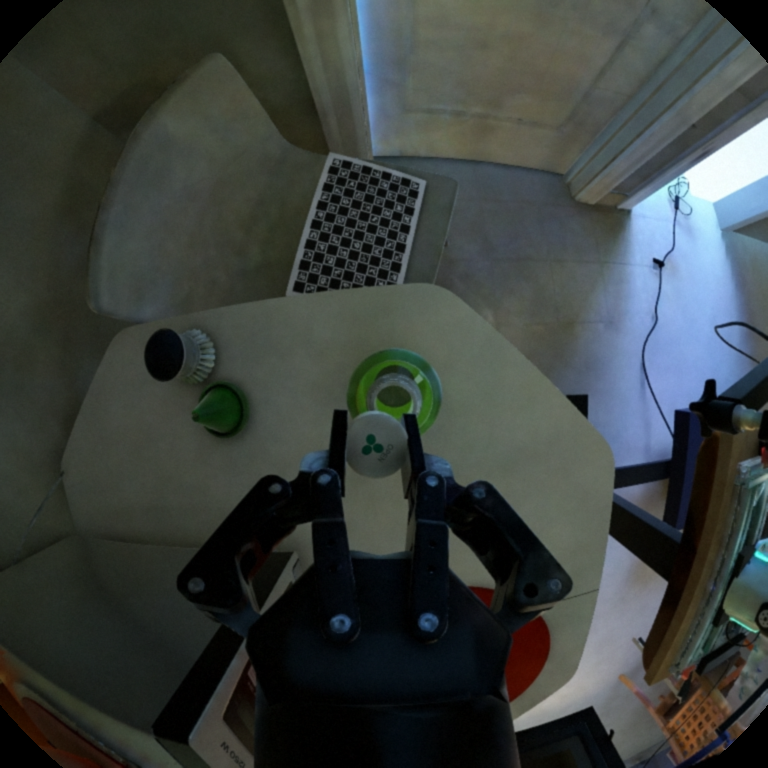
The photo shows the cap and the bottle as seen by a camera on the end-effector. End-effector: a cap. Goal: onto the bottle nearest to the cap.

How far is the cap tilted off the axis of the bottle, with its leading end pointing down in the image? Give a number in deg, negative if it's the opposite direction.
2
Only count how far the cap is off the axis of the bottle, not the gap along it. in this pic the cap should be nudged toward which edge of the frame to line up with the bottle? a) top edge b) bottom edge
a
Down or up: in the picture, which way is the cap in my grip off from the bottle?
down
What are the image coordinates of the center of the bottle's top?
(393, 405)
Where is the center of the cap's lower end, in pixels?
(374, 440)
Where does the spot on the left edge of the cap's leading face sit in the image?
(343, 441)
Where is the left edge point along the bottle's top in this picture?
(369, 405)
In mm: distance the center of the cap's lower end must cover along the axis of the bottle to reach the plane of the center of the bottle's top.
Unclear from nearly end-on: probably 0 to 17 mm. A look from the side would settle it.
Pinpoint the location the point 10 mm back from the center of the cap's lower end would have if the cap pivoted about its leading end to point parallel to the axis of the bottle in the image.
(372, 445)
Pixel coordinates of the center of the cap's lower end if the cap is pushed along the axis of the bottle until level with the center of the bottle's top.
(375, 436)
